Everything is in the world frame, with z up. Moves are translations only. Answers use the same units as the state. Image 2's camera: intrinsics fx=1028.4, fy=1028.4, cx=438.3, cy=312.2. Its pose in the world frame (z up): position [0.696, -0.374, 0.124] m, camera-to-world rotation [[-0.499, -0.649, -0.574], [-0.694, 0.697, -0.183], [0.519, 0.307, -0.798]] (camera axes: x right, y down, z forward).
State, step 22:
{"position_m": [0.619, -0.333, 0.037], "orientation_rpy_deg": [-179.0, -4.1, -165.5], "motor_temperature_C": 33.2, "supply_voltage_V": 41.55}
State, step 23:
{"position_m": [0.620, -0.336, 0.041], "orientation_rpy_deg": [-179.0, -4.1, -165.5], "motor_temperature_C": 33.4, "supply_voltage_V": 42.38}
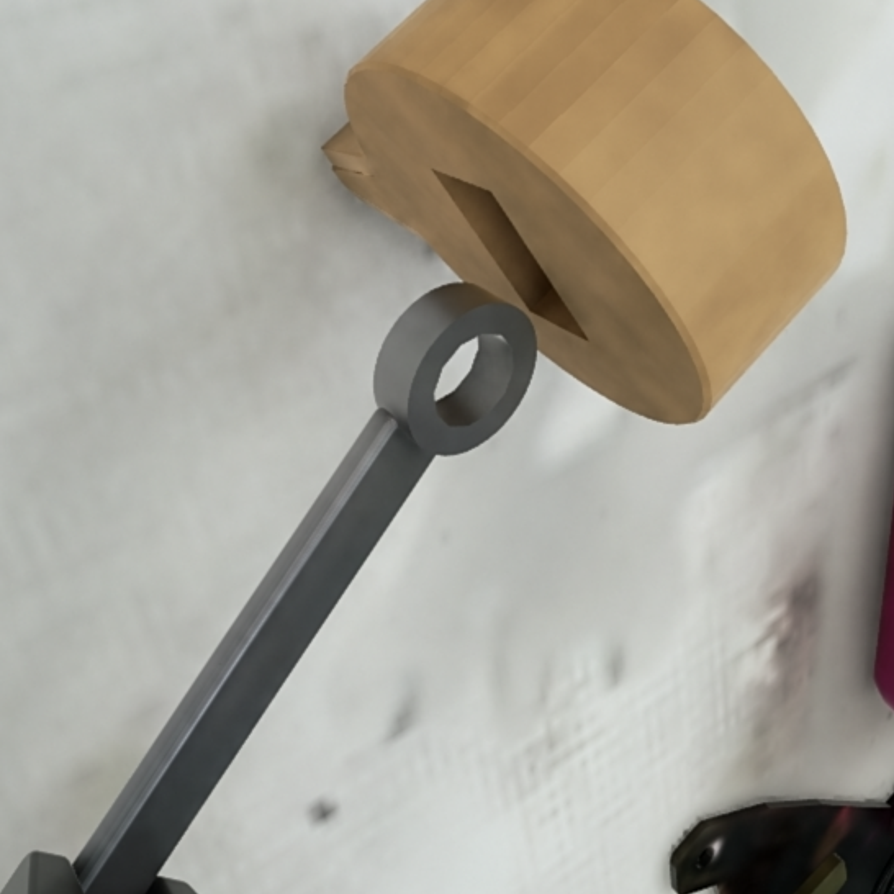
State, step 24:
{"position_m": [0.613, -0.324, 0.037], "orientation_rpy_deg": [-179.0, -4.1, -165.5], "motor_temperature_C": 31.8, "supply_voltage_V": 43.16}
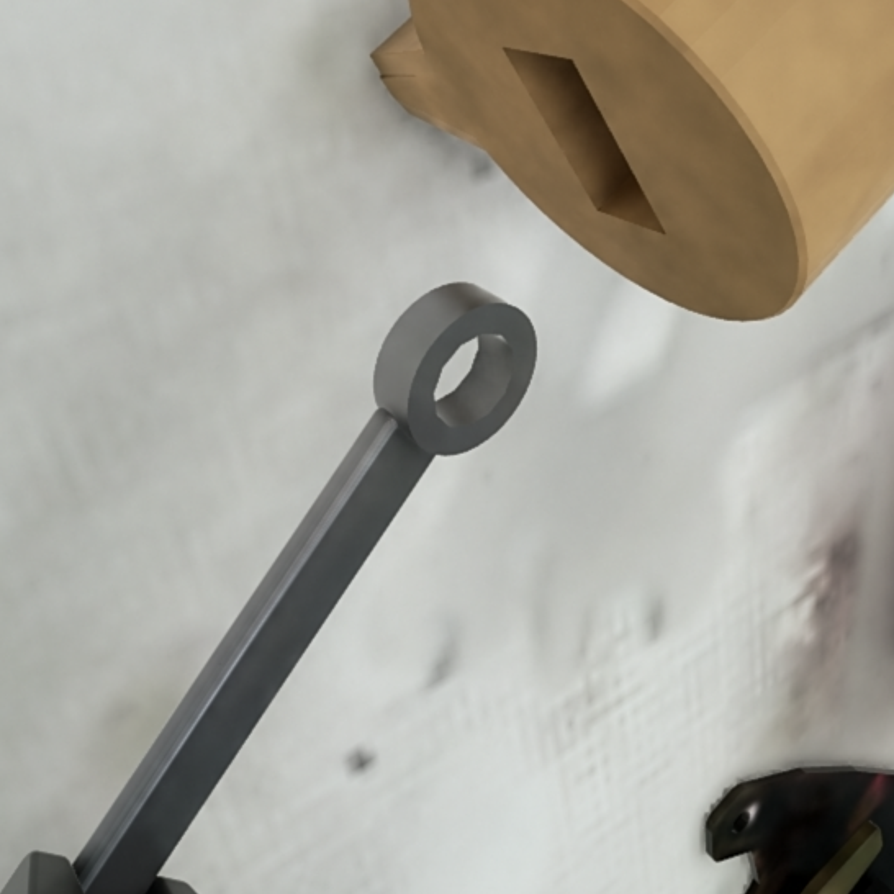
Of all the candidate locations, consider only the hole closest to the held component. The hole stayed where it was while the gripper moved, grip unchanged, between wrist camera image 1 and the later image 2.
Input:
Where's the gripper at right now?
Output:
[0.613, -0.324, 0.037]
